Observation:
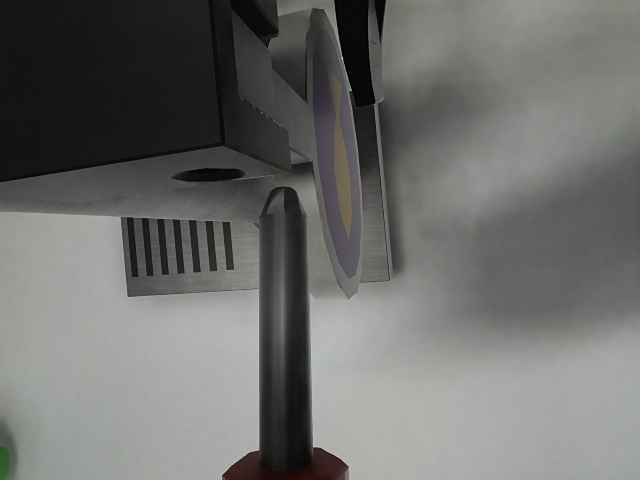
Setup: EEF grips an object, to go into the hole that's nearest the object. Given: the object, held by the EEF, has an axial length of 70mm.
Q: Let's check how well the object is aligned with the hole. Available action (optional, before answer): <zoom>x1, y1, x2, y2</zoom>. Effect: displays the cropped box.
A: <zoom>80, 60, 420, 400</zoom>
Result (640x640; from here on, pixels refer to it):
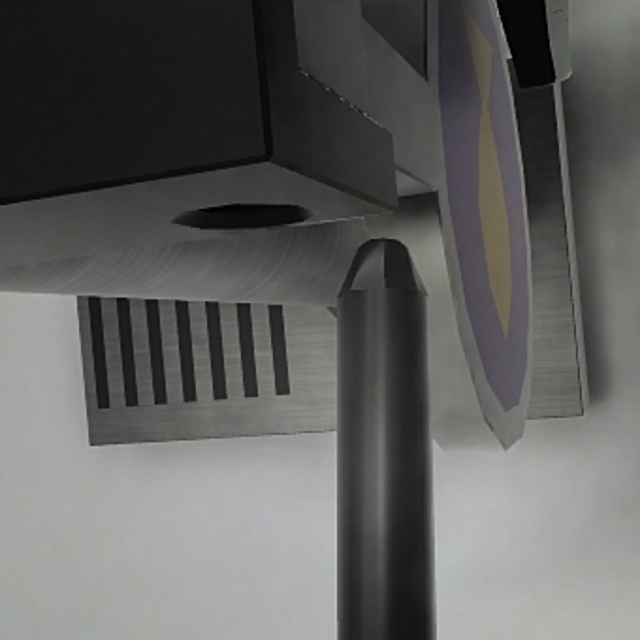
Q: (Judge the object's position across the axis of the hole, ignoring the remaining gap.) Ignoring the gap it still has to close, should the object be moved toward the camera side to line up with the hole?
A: Yes
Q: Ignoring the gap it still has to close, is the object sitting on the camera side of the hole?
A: No
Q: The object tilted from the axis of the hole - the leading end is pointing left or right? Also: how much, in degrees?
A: Right, 5 degrees
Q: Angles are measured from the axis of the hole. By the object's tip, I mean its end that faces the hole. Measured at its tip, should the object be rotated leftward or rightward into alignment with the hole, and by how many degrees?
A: Leftward, 5°
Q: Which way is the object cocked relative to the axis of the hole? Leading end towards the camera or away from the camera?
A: Away
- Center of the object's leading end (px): [382, 243]
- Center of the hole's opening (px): [245, 212]
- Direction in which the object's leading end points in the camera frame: [-0.03, -0.98, 0.17]
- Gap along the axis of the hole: 2.6 mm
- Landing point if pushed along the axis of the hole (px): [379, 207]
